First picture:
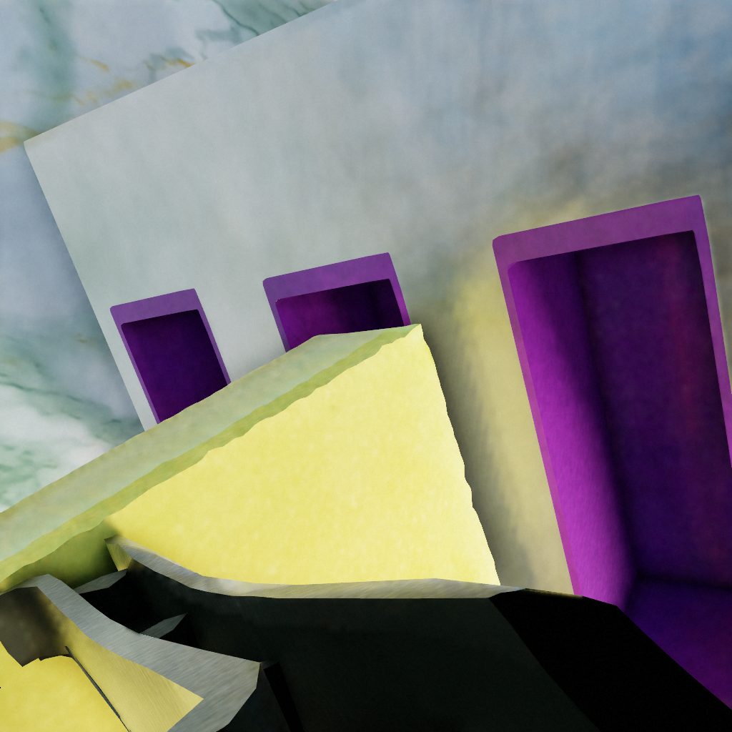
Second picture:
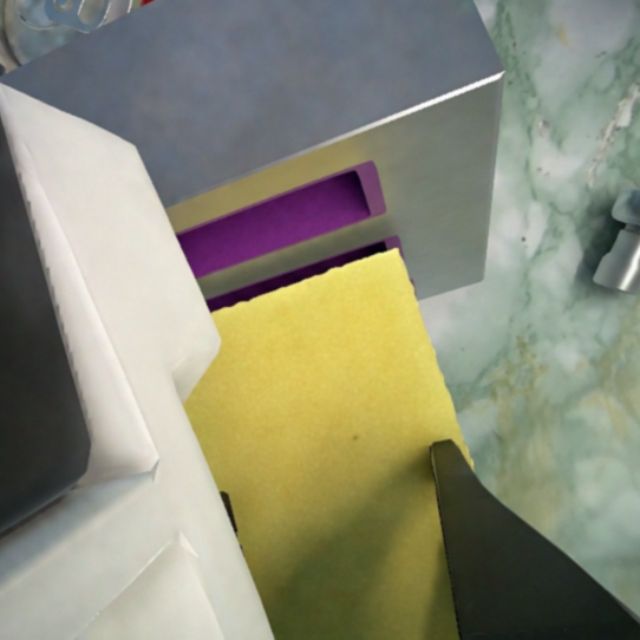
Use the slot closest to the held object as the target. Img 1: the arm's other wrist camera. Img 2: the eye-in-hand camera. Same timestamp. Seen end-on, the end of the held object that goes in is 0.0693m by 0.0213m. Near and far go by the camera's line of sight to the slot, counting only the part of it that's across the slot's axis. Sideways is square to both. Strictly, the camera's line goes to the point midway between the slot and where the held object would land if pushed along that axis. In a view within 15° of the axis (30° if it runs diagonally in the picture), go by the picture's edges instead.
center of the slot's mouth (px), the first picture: (392, 489)
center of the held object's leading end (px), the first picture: (435, 528)
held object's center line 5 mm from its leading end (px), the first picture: (416, 546)
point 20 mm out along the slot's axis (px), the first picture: (327, 565)
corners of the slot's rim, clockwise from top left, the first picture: (272, 297), (393, 278), (503, 668), (391, 646)
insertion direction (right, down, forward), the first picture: [0.50, -0.41, 0.76]
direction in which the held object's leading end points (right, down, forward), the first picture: [0.65, -0.42, 0.63]
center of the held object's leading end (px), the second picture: (279, 293)
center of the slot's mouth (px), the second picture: (273, 292)
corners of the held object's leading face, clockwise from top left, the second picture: (153, 330), (397, 245), (403, 256), (188, 329)
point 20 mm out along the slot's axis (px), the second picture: (288, 357)
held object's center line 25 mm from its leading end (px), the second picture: (306, 381)
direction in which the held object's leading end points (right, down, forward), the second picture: [-0.29, -0.95, 0.13]
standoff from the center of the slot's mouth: 4 mm
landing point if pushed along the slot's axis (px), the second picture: (276, 280)
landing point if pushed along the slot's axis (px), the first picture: (446, 513)

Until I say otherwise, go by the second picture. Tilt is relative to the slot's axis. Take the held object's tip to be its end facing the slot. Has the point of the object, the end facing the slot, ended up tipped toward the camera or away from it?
Toward the camera

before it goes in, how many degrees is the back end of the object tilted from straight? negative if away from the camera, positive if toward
-11.0°

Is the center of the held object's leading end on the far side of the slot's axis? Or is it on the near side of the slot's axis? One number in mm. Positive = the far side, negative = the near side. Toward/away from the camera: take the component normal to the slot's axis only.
-10

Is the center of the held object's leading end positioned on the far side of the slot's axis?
no

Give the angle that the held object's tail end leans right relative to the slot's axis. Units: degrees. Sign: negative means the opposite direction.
3.5

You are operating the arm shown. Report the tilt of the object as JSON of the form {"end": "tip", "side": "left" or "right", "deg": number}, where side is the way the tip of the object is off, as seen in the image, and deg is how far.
{"end": "tip", "side": "left", "deg": 3.5}

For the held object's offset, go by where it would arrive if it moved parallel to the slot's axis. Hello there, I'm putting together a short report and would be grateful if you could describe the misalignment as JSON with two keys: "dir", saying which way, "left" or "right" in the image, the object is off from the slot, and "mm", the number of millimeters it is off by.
{"dir": "right", "mm": 2}

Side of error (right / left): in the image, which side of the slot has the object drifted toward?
Right

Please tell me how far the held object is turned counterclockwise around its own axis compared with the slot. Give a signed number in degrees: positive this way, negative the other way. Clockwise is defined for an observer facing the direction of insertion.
1.3

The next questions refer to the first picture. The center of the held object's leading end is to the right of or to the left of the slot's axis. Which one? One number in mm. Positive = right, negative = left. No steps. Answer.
9

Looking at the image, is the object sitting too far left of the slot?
No

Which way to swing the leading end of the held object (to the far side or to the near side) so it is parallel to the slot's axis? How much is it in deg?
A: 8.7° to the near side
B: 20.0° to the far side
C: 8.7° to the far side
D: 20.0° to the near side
C

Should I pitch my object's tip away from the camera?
Yes.
